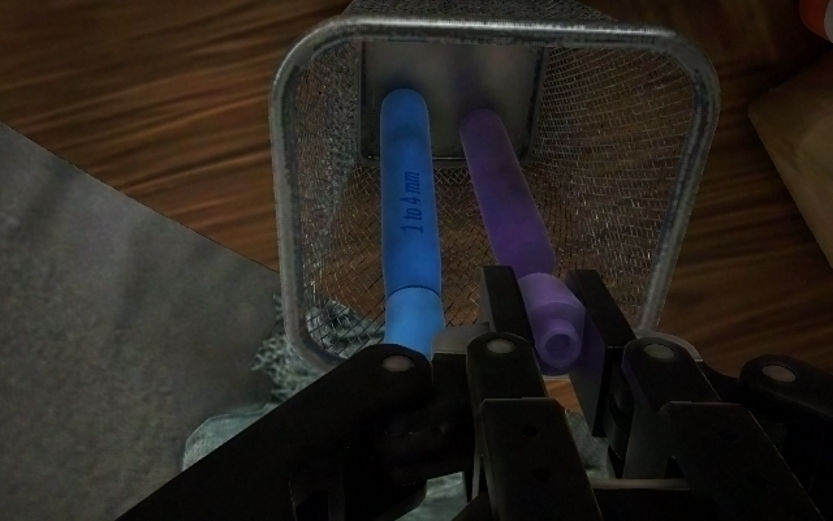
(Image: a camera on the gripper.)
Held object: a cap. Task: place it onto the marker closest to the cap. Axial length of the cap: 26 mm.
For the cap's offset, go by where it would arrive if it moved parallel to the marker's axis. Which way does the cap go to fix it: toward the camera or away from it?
Away from the camera, 9.1 mm.
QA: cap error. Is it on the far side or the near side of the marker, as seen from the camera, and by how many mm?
Near side, 9.1 mm
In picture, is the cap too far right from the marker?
No
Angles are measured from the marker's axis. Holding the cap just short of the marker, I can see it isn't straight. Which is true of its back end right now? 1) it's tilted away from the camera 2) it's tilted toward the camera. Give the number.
2
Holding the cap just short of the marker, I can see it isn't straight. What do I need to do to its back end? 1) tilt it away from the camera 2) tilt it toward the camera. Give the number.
1
